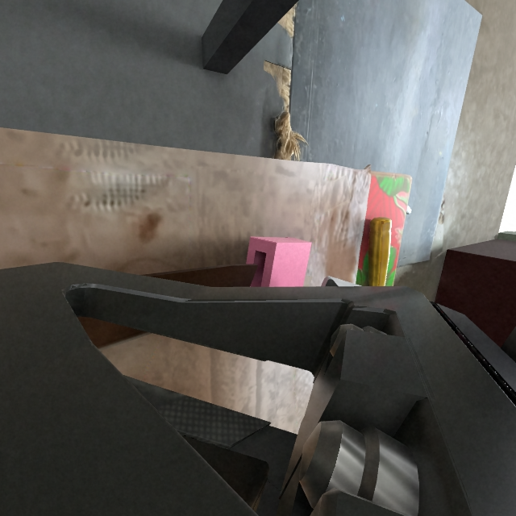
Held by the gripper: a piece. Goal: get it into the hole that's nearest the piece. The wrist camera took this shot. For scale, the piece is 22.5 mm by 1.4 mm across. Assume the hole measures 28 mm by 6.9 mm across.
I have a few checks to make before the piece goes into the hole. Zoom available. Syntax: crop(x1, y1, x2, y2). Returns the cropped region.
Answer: crop(200, 240, 300, 340)
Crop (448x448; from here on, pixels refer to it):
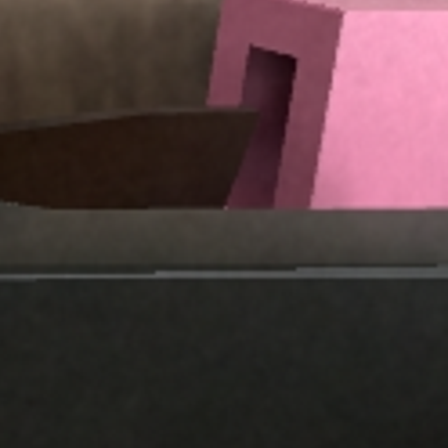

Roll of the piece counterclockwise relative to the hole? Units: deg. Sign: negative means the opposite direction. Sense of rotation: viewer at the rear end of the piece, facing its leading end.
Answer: -13.1

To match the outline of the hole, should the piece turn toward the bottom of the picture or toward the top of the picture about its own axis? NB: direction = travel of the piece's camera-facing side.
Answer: up
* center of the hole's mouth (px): (254, 168)
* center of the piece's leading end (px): (226, 186)
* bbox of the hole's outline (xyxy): [213, 44, 298, 292]
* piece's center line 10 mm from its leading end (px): (170, 200)
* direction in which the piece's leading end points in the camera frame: [0.55, -0.06, 0.83]
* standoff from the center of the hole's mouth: 7.3 mm
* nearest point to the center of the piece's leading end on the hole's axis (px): (216, 176)
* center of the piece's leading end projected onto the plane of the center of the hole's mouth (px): (264, 178)
